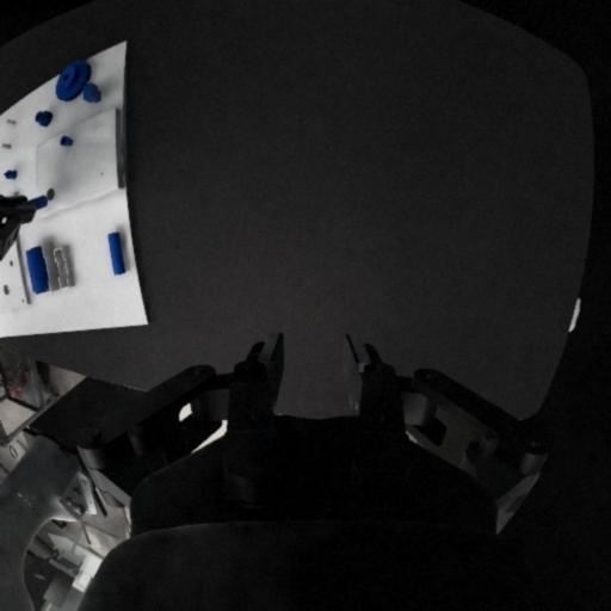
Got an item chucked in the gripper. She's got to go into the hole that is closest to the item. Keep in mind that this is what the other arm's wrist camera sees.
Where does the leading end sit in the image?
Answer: [44, 201]

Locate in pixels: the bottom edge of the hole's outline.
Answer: [49, 200]

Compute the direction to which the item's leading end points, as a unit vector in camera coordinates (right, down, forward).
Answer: [0.09, -0.50, 0.86]

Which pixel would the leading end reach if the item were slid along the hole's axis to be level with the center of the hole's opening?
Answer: [49, 201]

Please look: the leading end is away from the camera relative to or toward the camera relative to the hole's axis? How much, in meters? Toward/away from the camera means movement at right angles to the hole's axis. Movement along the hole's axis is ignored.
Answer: Hard to tell from this view: somewhere between 0.0010 m toward and 0.0110 m away. I'd look again from closer, or from another side.

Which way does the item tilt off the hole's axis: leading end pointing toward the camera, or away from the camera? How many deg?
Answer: Can't tell exactly from this view: somewhere between 29° toward and 5° away. I'd look again from closer, or from another side.

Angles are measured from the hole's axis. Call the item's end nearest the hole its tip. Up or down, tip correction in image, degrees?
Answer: Down 15°
